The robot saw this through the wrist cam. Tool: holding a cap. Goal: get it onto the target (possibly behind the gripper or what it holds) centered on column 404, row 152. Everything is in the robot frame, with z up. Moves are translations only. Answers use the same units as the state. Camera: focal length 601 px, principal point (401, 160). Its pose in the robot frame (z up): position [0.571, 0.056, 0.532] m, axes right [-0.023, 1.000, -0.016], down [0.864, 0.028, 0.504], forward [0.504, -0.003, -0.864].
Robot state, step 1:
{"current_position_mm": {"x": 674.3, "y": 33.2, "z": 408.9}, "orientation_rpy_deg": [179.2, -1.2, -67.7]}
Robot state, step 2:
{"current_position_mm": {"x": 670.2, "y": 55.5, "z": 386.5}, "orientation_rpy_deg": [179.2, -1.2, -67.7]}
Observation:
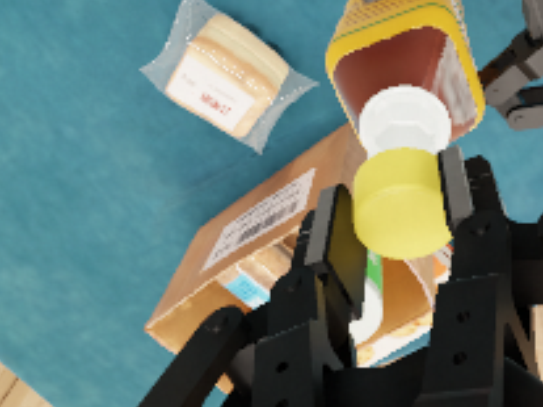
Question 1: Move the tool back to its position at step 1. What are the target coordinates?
{"x": 674.3, "y": 33.2, "z": 408.9}

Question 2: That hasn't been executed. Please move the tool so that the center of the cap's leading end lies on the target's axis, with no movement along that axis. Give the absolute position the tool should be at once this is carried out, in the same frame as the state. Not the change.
{"x": 668.2, "y": 55.4, "z": 386.5}
